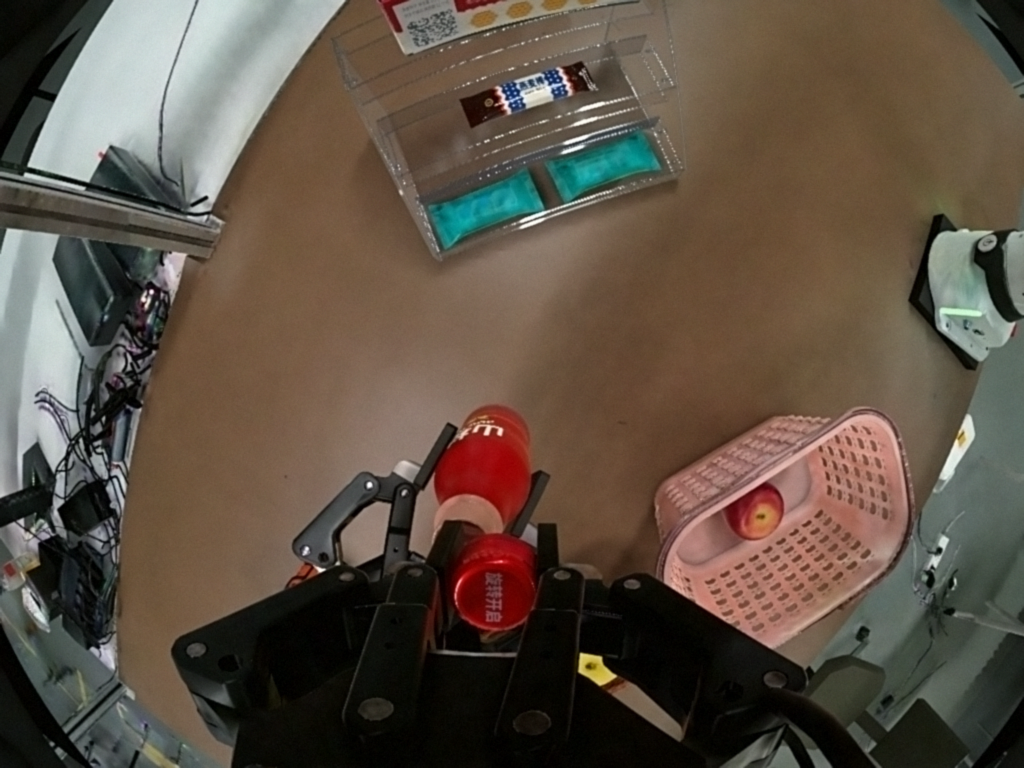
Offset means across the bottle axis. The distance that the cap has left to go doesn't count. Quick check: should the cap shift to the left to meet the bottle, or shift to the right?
It should shift to the left.
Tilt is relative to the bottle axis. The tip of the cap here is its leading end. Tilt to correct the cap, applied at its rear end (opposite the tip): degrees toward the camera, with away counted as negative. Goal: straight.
-3°
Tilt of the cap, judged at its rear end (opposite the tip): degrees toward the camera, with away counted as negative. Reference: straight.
3°
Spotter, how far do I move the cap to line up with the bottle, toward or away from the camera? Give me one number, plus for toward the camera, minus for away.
-4.7 mm
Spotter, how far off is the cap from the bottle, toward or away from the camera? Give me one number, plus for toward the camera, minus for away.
+4.7 mm
